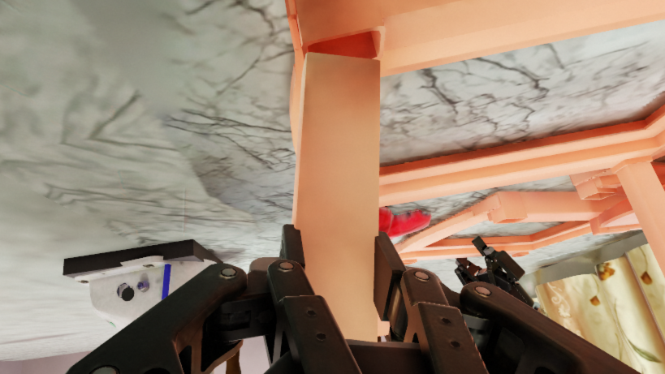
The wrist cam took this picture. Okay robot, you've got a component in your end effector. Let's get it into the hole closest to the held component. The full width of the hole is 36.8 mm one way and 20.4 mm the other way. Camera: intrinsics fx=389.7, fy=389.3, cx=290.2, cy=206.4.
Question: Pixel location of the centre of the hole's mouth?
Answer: (343, 51)
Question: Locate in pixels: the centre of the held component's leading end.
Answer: (339, 68)
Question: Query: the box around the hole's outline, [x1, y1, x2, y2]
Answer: [305, 28, 381, 72]
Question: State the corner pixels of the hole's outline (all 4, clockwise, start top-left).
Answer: (305, 44), (381, 28), (379, 57), (309, 72)
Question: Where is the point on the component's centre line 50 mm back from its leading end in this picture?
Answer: (336, 162)
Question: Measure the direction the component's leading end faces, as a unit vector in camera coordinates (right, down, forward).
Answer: [0.07, -0.96, 0.25]
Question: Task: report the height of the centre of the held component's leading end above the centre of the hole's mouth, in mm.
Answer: 9.6 mm
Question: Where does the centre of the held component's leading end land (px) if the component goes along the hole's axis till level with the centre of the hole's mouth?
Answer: (336, 53)
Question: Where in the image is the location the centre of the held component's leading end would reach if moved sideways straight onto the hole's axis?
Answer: (347, 66)
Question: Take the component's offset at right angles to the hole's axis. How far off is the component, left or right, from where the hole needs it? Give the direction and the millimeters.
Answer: 3.6 mm left
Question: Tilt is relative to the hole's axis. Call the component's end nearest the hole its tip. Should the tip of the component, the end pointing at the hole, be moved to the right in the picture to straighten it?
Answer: No
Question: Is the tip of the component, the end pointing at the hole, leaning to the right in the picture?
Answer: Yes
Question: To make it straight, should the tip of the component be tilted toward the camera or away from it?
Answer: The tip should be tilted 3° away from the camera.
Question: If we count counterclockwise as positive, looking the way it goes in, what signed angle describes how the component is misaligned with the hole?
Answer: -14°
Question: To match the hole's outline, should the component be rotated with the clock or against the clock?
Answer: against
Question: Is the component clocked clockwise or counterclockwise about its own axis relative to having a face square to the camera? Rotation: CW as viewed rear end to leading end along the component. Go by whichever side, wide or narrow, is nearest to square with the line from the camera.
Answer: Clockwise
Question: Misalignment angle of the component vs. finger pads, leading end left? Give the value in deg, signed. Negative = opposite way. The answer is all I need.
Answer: 0
